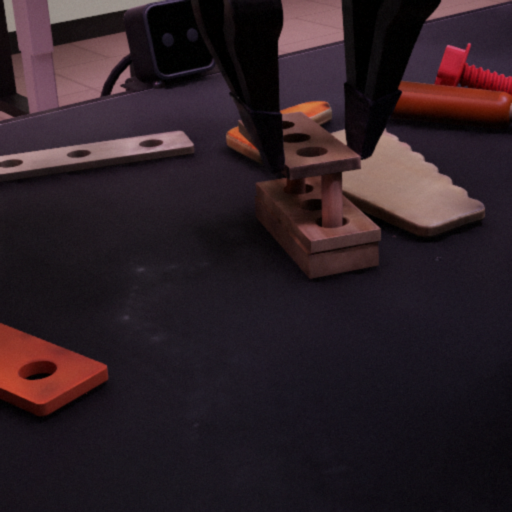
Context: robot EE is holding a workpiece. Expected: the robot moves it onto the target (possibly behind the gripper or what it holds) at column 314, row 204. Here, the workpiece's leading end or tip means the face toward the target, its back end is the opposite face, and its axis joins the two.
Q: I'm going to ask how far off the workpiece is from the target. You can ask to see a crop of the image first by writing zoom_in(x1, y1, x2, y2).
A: zoom_in(160, 30, 430, 300)
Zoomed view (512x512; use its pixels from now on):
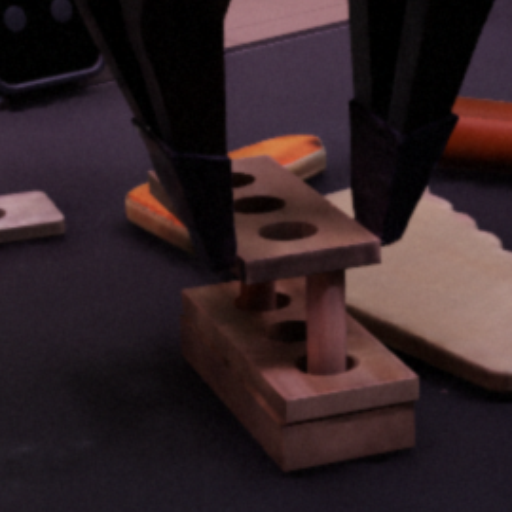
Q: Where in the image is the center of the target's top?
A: [293, 330]
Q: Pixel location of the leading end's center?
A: [258, 226]
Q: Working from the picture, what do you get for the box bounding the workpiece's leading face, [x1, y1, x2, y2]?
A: [149, 175, 381, 285]
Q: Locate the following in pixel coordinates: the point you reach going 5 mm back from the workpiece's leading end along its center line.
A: [257, 204]
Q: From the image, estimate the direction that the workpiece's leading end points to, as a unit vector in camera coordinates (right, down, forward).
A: [0.06, 0.92, 0.39]
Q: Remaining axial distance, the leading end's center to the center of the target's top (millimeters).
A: 22 mm
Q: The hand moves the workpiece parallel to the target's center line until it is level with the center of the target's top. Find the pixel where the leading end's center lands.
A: [262, 321]
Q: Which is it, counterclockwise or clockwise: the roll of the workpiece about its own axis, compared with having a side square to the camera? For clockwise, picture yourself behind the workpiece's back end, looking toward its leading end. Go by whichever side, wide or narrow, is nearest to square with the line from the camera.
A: Counterclockwise
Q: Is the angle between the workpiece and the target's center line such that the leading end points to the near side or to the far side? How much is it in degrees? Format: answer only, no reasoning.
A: Near side, 0.8°
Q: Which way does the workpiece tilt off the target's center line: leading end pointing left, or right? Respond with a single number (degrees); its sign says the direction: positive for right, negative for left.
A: 0.5
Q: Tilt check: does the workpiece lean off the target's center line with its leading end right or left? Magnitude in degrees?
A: Right, 0.5°
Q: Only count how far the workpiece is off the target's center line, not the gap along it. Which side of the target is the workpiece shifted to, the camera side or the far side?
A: The far side, 6 mm.
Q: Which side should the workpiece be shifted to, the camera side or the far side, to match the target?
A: The camera side, 6 mm.
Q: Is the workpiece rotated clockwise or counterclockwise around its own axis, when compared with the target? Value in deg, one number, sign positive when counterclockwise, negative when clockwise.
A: -0.5
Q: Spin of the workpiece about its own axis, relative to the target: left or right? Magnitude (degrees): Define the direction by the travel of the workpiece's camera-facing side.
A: Left, 0.5°
